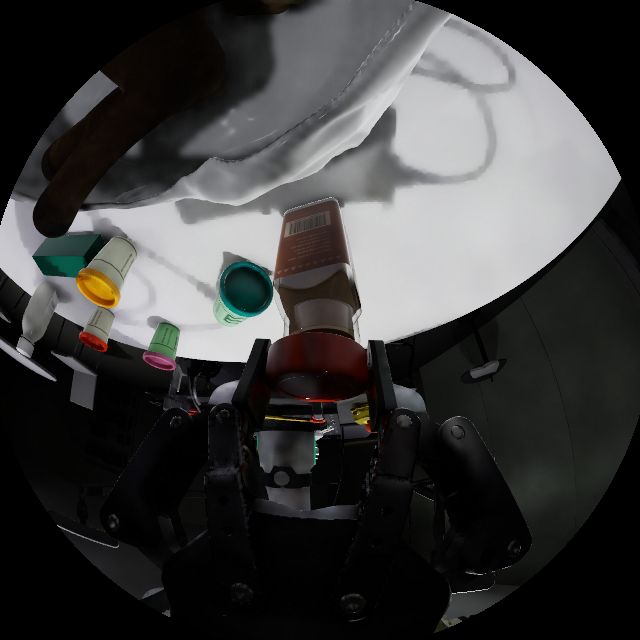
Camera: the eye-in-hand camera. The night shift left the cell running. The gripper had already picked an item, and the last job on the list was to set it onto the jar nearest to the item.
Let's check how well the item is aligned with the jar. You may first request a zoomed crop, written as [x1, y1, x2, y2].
[230, 250, 420, 440]
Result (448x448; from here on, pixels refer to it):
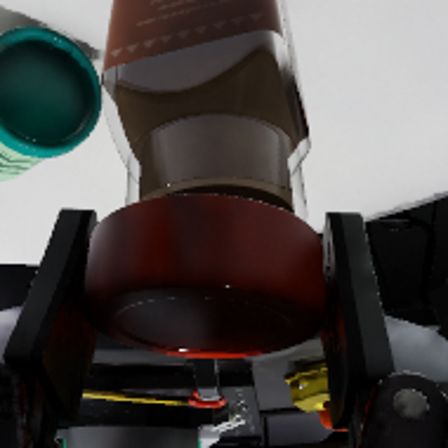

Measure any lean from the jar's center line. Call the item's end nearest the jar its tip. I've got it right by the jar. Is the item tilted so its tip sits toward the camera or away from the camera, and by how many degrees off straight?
Tip away from the camera, 2.0°

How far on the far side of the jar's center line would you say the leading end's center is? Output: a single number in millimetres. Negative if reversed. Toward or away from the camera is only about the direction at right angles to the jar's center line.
-5.6

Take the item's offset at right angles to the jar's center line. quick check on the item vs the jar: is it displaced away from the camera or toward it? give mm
toward the camera, 5.6 mm

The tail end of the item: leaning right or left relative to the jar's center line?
Left

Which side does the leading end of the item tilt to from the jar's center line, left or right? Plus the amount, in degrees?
4.0° right
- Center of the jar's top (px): (216, 226)
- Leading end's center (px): (206, 254)
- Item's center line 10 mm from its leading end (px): (203, 302)
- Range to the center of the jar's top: 11.3 cm
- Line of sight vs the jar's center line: 63.0°
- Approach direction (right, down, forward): [-0.03, -0.83, 0.55]
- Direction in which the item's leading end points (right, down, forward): [0.04, -0.81, 0.58]
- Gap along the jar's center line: 8.8 mm
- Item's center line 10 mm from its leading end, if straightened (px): (207, 303)
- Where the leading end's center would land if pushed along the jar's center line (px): (204, 213)
